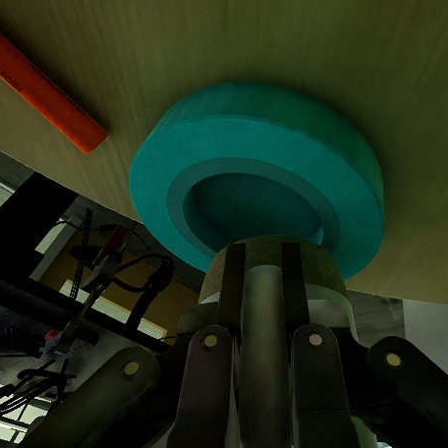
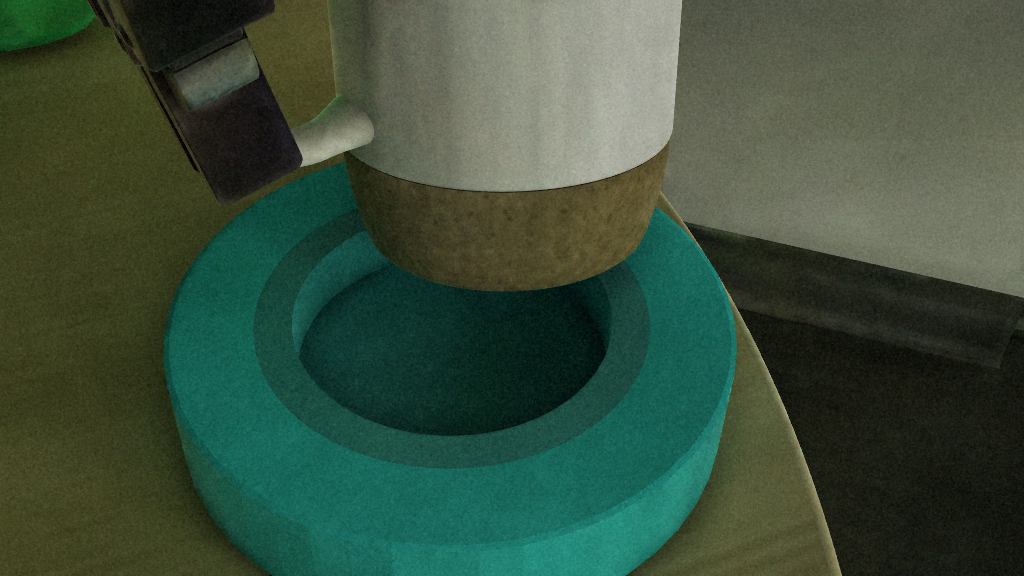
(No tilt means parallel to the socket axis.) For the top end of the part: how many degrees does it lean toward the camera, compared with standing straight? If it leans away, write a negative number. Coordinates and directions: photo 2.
-13.4°
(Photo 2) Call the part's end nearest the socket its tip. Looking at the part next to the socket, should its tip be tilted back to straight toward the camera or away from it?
Its tip should be tilted back away from the camera.
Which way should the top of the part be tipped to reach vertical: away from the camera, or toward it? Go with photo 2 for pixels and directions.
toward
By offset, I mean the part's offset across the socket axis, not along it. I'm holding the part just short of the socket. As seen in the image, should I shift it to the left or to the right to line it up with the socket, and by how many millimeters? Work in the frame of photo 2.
To the left, 14 mm
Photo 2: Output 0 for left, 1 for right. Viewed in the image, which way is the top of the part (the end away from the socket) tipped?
0
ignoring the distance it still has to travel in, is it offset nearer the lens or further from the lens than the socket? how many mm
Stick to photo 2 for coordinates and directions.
further from the lens, 24 mm
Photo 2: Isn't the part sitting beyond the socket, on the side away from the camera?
Yes
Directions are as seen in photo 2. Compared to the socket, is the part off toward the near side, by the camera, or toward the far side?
Toward the far side, 24 mm.
